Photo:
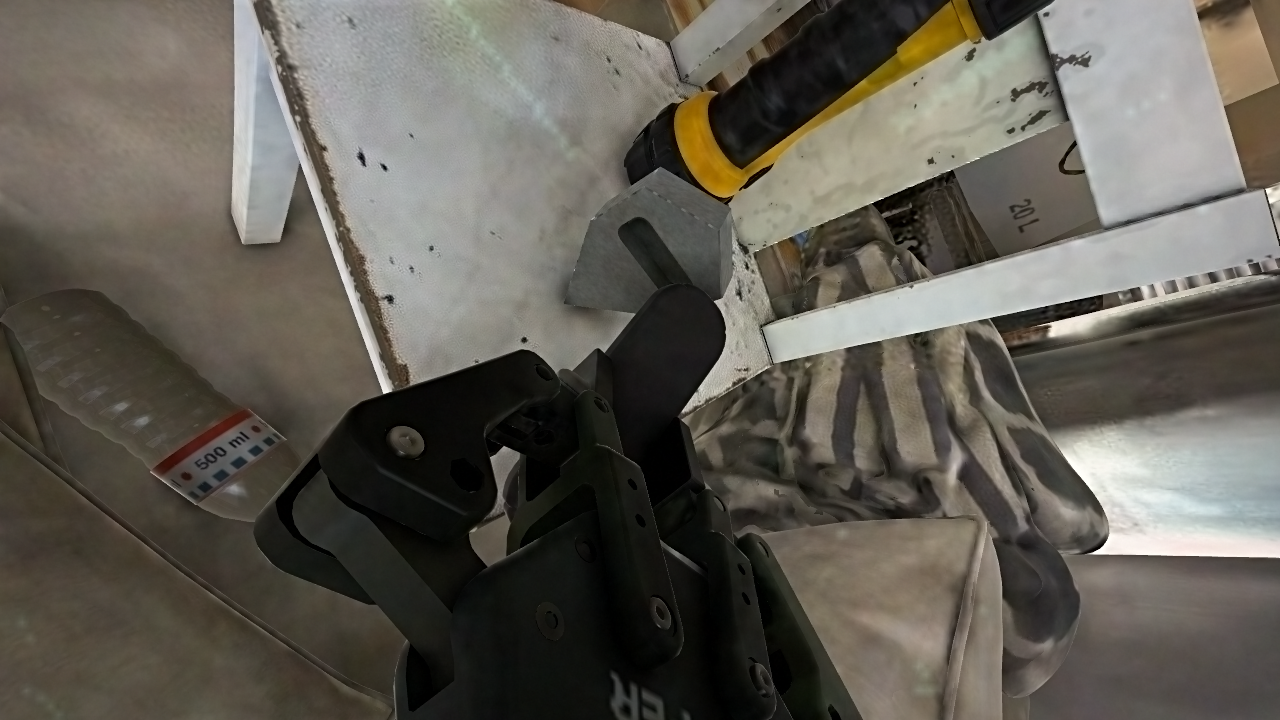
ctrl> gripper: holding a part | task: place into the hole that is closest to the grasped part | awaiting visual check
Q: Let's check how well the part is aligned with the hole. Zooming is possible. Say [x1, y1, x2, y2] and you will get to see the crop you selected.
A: [560, 110, 920, 470]
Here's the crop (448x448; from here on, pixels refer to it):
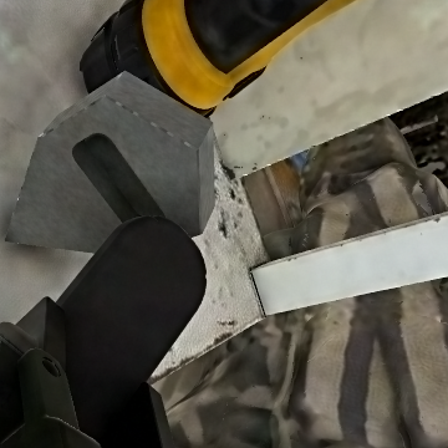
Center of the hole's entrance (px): (119, 187)
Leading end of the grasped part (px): (182, 235)
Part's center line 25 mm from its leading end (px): (139, 292)
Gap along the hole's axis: 6.2 mm
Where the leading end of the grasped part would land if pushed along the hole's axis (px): (187, 224)
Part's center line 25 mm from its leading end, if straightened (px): (157, 286)

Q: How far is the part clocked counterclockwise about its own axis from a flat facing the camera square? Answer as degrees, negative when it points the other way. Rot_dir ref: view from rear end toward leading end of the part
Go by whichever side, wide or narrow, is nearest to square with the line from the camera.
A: -26.2

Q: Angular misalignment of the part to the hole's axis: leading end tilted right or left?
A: Right

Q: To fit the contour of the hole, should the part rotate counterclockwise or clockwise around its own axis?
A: Clockwise

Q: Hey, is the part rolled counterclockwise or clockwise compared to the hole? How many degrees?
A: 3.5 deg counterclockwise

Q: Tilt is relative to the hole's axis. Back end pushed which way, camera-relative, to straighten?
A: Toward the camera.

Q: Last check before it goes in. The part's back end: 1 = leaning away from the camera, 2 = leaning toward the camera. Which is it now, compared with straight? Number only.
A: 1

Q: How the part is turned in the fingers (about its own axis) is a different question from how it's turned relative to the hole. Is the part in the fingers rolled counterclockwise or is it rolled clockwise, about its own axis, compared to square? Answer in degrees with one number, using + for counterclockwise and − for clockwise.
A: -3.3
